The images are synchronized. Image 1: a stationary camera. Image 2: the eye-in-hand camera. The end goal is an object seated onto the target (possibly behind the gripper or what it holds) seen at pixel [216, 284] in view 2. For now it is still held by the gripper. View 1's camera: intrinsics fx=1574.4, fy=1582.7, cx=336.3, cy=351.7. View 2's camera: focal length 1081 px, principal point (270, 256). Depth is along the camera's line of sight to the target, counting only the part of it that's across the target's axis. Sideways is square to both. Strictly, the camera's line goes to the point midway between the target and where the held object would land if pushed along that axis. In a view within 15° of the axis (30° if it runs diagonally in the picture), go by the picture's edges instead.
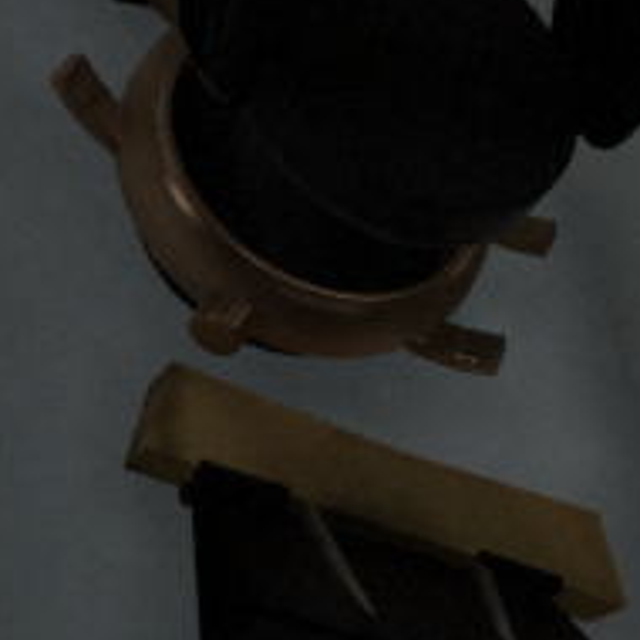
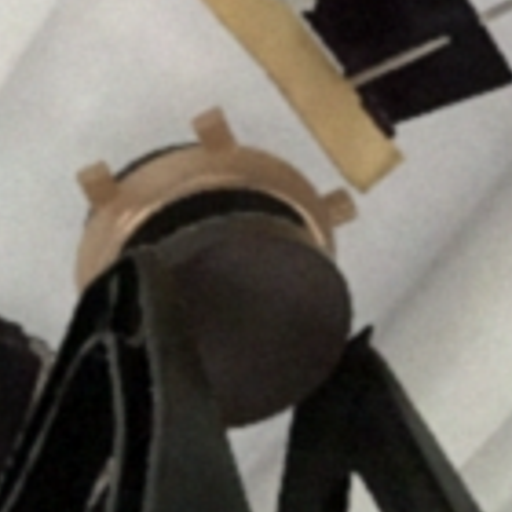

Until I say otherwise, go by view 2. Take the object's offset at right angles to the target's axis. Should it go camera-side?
No.

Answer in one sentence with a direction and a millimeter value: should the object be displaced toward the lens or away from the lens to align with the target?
It should be displaced 2.3 mm away from the lens.
